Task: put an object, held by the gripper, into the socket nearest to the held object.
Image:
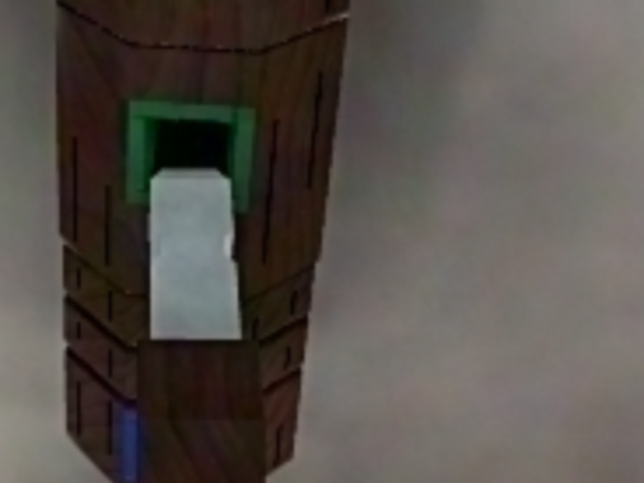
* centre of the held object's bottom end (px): (188, 187)

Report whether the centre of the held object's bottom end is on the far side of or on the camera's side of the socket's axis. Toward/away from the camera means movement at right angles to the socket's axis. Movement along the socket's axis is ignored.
camera's side

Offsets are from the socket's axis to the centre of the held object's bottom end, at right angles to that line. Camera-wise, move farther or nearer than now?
Farther
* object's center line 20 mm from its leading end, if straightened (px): (180, 266)
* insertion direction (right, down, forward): [0.15, -0.50, 0.85]
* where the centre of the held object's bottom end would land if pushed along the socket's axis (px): (193, 134)
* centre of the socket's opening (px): (188, 157)
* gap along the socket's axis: 15.6 mm

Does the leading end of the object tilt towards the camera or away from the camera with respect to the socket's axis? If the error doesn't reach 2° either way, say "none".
towards

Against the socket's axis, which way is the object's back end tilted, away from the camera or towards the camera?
away
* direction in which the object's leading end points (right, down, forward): [0.05, -0.71, 0.71]
